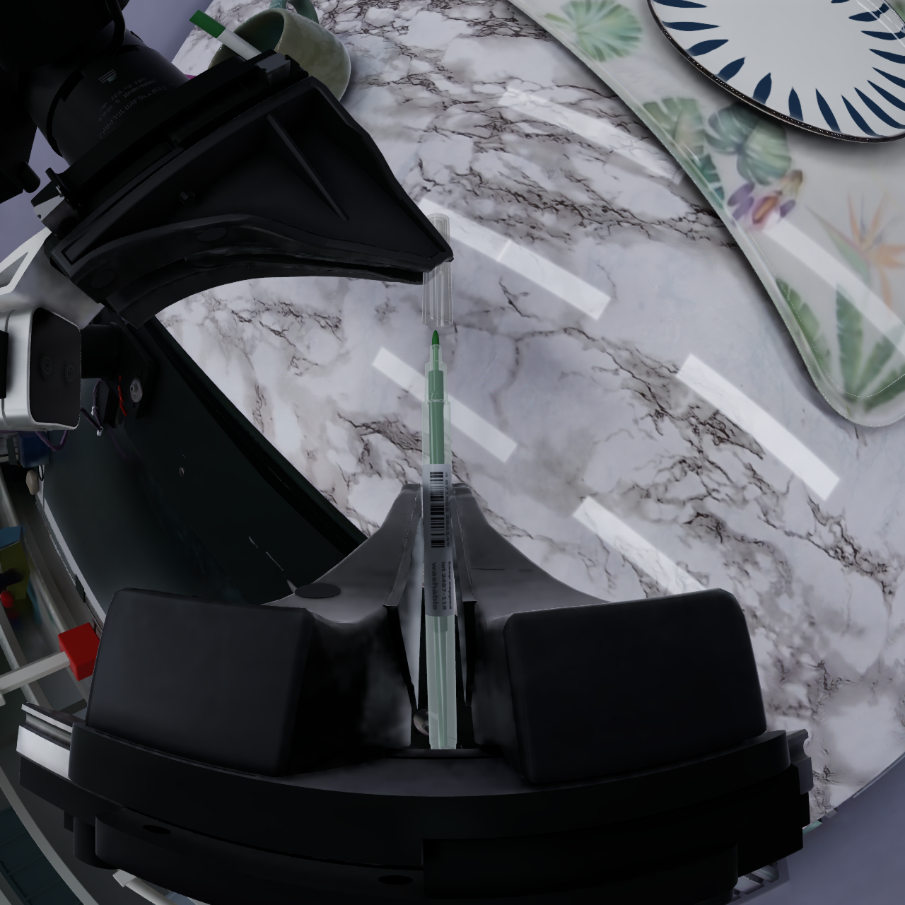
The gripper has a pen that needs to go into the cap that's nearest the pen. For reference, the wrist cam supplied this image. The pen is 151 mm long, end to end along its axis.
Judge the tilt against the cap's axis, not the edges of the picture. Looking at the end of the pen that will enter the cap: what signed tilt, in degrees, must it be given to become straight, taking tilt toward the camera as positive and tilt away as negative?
8°
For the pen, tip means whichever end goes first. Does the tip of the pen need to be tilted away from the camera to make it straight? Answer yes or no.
no
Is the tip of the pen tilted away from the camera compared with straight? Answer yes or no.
yes
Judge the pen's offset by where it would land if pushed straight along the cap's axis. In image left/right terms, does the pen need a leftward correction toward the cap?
No
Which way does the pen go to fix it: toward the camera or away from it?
Toward the camera, 8.0 mm.
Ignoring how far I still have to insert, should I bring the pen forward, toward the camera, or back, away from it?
I should bring it forward.
